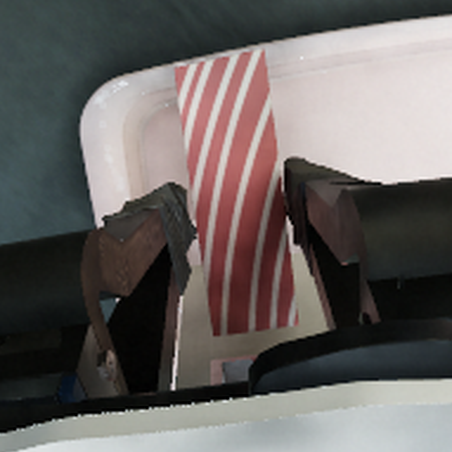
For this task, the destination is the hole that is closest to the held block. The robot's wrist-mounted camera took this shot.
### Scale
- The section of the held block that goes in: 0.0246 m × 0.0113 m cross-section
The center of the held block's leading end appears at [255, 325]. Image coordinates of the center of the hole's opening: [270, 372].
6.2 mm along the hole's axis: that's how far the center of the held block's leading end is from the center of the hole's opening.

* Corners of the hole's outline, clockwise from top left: [221, 362], [315, 350], [321, 382], [221, 394]
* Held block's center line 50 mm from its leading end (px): [230, 153]
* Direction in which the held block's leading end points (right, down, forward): [0.14, 0.97, 0.20]
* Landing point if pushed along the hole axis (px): [258, 342]
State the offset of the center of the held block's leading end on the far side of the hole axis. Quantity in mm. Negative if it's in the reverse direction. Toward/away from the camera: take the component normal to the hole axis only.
14.2
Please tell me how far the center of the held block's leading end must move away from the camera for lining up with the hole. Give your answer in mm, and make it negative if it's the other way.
-14.2
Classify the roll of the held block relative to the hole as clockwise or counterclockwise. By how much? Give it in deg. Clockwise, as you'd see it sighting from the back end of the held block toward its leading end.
Counterclockwise, 1°
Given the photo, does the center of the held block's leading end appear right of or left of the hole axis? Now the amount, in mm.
Left, 2.3 mm
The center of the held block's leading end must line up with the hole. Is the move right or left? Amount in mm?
Right, 2.3 mm
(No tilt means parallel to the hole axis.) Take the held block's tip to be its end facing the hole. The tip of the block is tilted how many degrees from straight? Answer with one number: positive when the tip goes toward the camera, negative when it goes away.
+17°
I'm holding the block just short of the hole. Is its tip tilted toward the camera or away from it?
Toward the camera.
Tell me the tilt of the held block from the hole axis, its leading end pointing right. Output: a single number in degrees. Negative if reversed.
1
